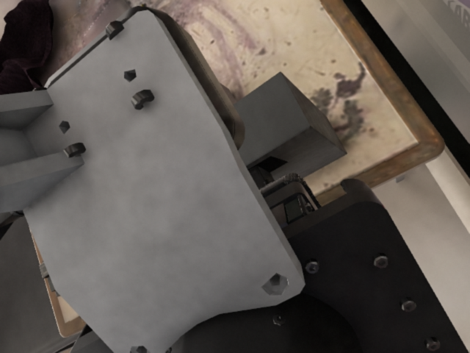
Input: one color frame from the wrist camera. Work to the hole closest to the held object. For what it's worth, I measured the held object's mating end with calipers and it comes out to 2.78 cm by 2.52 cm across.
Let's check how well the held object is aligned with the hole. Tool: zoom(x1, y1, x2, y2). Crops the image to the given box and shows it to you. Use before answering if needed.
zoom(140, 100, 300, 260)
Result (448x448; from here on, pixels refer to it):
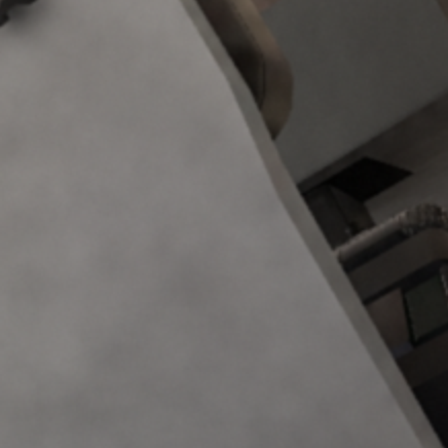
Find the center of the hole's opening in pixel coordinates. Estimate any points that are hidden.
(337, 197)
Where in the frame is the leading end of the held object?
(294, 221)
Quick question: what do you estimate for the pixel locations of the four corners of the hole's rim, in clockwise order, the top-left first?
(252, 223), (364, 156), (415, 172), (314, 231)
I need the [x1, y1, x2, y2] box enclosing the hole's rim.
[252, 156, 415, 231]
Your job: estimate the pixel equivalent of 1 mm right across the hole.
5.0
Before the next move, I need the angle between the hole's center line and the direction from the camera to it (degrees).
75°
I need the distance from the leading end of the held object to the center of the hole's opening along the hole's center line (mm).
0.1 mm
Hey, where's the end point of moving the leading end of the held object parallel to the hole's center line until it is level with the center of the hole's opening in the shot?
(294, 221)
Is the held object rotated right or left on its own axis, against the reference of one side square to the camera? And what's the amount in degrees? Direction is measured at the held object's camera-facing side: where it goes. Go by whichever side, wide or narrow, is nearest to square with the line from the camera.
left, 14°
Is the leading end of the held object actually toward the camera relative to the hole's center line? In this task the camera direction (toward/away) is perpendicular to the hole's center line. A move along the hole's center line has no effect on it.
no
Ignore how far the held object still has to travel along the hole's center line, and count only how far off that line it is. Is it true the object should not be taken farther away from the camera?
Yes
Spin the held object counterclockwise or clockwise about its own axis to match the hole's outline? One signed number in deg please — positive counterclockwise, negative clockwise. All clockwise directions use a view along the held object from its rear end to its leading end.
+8
